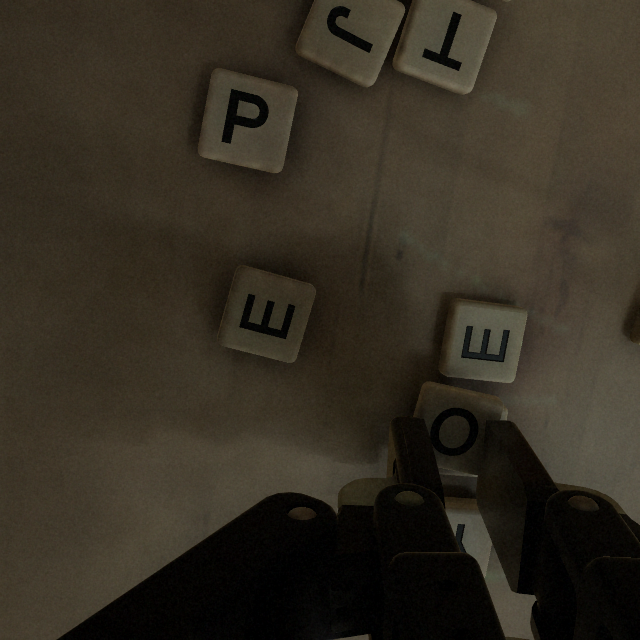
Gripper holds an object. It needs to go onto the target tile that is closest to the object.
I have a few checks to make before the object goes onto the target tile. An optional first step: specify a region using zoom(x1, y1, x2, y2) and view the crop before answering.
zoom(320, 280, 580, 540)
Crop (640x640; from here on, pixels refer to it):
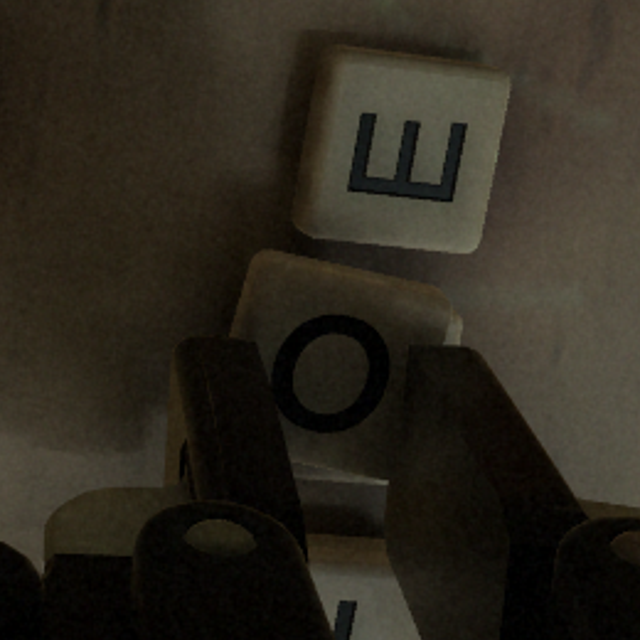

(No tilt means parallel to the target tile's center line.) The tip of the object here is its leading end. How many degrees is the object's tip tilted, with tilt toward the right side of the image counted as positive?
7.0°

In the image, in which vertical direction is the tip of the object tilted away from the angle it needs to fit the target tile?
Up

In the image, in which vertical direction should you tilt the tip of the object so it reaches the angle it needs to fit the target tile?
Down

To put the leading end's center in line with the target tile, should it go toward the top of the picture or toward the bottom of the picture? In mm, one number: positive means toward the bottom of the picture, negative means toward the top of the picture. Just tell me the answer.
7

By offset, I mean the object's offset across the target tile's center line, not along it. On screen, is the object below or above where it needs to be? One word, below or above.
above

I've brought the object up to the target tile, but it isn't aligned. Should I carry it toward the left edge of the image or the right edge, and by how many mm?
The right edge, 7 mm

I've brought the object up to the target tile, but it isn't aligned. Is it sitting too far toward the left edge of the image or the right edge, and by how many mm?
The left edge, 7 mm

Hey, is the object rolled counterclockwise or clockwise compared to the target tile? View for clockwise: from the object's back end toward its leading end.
clockwise

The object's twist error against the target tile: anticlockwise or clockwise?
The twist error is clockwise.

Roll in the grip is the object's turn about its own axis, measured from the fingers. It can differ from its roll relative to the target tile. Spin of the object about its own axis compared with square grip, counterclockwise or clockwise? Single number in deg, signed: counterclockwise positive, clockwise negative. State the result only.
-11.4

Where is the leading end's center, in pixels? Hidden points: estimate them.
(323, 358)

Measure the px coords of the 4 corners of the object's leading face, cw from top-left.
(254, 244), (447, 287), (389, 467), (200, 427)

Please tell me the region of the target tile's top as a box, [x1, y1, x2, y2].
[256, 296, 469, 493]

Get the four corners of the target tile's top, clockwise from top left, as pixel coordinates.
(288, 296), (469, 313), (435, 493), (256, 479)

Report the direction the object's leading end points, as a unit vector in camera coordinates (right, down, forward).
[-0.04, -0.25, 0.97]

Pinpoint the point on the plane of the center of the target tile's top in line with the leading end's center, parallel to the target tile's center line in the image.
(299, 334)

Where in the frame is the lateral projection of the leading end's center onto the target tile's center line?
(389, 421)

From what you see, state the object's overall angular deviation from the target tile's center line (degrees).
8.0
